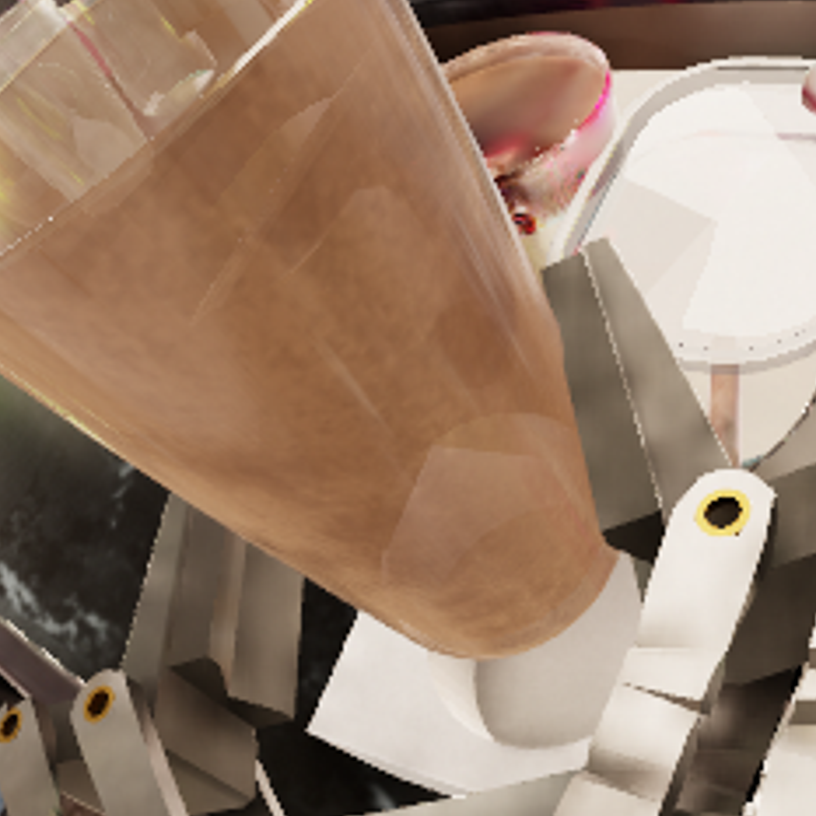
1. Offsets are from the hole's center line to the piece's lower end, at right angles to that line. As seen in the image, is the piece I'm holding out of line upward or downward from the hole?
upward
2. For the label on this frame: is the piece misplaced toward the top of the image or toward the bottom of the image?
Top
